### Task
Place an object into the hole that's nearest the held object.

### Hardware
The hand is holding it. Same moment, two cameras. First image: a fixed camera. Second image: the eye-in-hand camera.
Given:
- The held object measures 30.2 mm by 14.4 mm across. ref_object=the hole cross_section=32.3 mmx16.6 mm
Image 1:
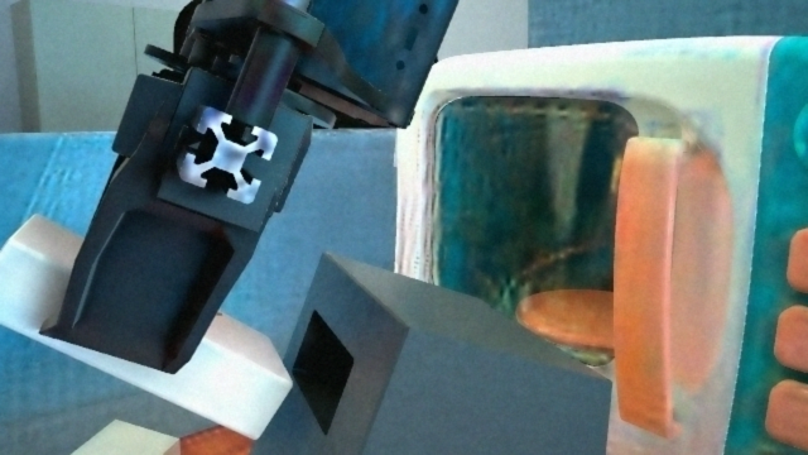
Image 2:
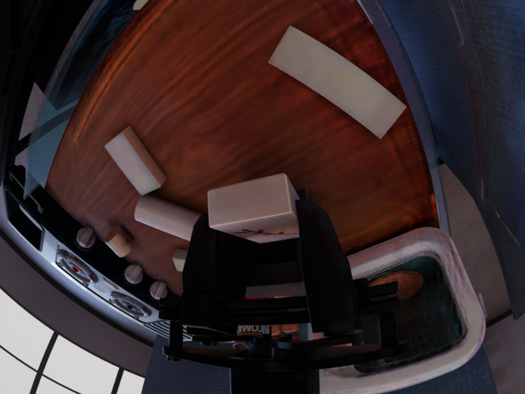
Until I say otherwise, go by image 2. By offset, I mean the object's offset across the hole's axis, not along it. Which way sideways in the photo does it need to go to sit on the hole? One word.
left
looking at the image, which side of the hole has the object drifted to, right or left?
right
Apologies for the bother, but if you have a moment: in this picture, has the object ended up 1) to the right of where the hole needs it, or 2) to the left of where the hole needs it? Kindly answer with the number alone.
1
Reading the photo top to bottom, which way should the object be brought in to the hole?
Toward the bottom
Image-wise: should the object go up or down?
Down
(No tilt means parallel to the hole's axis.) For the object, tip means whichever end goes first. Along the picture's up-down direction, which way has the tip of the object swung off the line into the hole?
Upward
